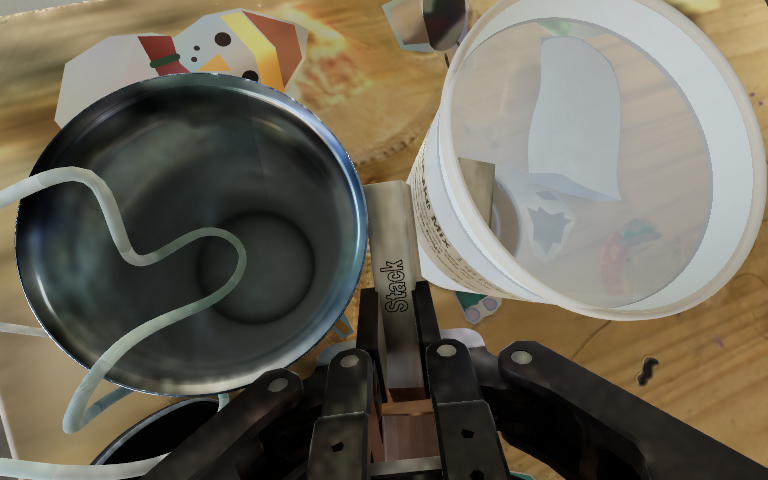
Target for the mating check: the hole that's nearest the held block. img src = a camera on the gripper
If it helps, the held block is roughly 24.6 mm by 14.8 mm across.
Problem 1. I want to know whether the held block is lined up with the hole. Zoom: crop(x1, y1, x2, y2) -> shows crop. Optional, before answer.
crop(200, 110, 560, 470)
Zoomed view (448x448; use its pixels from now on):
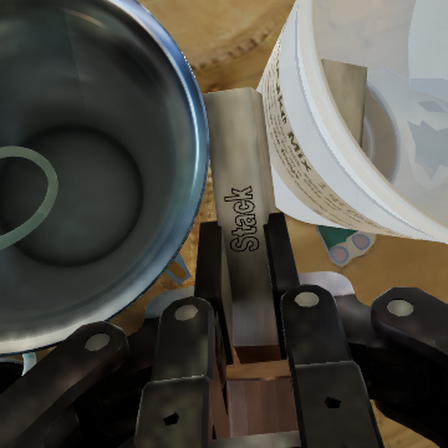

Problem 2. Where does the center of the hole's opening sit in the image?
(265, 350)

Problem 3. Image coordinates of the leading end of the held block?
(263, 330)

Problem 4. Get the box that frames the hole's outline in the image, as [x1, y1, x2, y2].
[232, 339, 303, 364]

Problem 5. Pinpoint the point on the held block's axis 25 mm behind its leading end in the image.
(253, 252)

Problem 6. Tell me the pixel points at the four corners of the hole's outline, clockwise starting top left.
(232, 344), (285, 339), (303, 358), (241, 364)

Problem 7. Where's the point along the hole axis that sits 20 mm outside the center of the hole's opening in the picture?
(259, 285)

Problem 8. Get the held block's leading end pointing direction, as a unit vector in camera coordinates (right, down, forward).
[0.12, 0.99, 0.03]

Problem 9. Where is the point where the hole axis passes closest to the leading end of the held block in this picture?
(263, 330)

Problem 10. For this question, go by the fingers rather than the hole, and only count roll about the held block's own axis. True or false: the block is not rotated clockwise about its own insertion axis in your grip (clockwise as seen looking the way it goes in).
False

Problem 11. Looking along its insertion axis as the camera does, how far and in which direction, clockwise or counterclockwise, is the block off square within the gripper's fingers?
It's 9.3° clockwise off square in the fingers.

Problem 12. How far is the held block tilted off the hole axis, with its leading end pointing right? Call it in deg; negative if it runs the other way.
2.2

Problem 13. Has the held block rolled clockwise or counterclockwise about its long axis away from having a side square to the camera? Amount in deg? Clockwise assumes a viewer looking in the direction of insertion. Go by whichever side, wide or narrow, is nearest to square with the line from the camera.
10.3 degrees clockwise

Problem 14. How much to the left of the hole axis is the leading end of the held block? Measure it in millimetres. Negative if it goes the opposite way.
0.1

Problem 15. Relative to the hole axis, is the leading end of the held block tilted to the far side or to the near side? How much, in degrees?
10.8 degrees to the far side

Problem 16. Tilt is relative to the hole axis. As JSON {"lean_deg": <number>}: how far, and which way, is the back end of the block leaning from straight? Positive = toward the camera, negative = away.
{"lean_deg": 10.8}

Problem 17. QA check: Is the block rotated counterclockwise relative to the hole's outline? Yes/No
No

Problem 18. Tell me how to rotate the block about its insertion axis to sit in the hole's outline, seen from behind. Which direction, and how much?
Counterclockwise, 17.0 degrees
